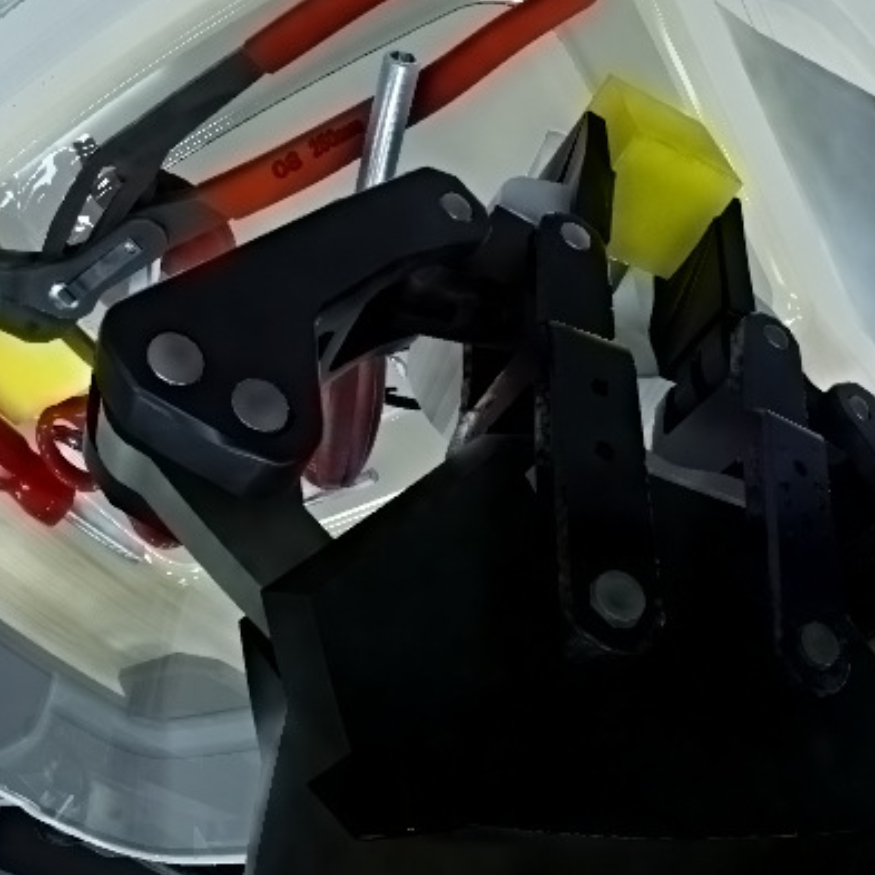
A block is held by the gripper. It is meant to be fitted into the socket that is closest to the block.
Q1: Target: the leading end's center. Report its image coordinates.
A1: (605, 224)
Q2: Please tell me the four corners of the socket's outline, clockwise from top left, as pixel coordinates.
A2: (529, 229), (630, 265), (646, 335), (532, 298)
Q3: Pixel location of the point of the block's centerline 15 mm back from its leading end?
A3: (646, 167)
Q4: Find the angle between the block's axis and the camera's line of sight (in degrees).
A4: 67
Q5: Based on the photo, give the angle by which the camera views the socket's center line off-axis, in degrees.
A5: 60
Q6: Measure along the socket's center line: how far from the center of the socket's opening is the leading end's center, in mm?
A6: 18.1 mm
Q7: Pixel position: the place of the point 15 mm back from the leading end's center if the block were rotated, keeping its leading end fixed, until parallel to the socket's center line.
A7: (638, 164)
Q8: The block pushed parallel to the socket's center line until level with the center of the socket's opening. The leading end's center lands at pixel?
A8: (568, 291)
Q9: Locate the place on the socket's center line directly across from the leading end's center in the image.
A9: (621, 215)
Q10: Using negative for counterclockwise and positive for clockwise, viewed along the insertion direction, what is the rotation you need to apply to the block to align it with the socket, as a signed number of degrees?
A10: +7°
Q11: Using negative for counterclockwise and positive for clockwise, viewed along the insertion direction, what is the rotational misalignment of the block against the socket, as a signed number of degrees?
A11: -7°
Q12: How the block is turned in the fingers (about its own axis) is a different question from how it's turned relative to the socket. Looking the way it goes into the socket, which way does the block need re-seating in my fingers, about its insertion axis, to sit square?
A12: Clockwise
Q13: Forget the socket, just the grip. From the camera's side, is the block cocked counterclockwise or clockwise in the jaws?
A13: counterclockwise
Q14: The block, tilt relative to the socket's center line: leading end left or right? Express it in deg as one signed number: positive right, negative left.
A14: -6
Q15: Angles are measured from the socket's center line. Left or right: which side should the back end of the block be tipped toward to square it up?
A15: Left
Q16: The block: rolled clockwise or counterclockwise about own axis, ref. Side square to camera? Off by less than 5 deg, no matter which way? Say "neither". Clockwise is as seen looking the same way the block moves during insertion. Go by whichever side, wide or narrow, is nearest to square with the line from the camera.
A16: counterclockwise
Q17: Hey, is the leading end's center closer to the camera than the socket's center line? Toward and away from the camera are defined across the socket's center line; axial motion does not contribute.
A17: yes
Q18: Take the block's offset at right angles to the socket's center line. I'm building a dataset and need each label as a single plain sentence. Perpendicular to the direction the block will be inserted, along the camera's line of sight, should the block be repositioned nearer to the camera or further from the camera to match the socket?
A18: It should be repositioned further from the camera.
